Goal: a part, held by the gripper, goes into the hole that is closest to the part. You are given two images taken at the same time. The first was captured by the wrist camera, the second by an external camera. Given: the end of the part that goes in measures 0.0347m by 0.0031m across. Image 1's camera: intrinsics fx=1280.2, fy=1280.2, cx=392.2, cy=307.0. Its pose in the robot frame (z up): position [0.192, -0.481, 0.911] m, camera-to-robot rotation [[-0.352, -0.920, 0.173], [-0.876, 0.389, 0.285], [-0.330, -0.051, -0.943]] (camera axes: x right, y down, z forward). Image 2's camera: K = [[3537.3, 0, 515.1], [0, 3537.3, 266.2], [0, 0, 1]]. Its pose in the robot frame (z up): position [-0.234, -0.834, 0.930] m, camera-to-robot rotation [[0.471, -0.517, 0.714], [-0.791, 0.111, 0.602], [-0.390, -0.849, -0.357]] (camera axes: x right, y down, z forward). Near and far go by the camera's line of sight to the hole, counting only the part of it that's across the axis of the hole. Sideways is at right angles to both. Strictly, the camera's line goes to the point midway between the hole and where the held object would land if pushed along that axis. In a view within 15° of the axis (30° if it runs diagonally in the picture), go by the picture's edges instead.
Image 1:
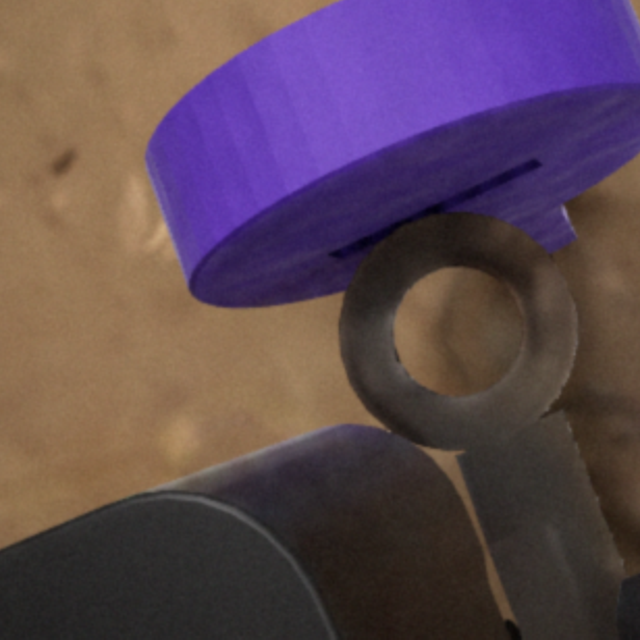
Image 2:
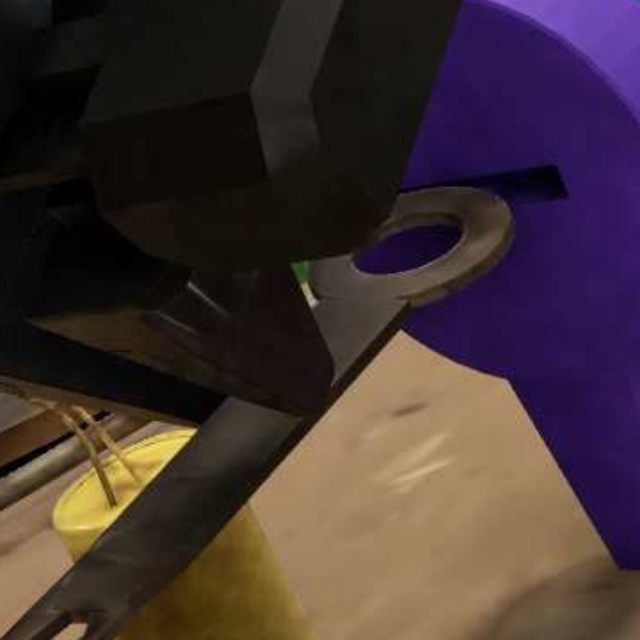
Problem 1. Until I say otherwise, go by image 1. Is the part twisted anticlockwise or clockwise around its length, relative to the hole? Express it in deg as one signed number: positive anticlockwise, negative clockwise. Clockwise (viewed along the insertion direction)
-9

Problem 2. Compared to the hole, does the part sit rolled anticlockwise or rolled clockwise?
Clockwise

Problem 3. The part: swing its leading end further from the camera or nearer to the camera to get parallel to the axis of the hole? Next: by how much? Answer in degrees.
2° further

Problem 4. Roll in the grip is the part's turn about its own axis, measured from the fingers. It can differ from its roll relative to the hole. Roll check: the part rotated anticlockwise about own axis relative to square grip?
No

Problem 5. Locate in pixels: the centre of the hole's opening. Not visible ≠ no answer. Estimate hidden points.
(434, 210)

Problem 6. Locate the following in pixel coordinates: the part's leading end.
(414, 221)

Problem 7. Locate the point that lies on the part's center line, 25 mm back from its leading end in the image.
(468, 361)

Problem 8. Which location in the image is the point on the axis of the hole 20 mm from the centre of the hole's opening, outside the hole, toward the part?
(477, 320)

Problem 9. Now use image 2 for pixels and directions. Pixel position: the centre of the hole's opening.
(479, 193)

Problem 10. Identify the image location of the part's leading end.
(461, 192)

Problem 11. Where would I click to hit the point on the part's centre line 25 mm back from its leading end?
(395, 265)

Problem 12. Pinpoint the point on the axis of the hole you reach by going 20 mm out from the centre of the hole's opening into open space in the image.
(427, 248)

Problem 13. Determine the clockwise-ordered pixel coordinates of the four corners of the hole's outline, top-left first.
(392, 190), (555, 164), (570, 197), (407, 222)

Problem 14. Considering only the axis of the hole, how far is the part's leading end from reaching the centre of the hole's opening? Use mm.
1 mm

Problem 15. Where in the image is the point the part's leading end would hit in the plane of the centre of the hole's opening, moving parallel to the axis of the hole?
(462, 191)

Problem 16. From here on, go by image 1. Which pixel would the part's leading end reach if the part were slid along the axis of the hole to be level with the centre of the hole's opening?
(413, 218)

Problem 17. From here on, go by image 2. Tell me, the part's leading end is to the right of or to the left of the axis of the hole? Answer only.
Left

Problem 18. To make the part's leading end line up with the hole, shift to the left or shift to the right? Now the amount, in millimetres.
3 mm right
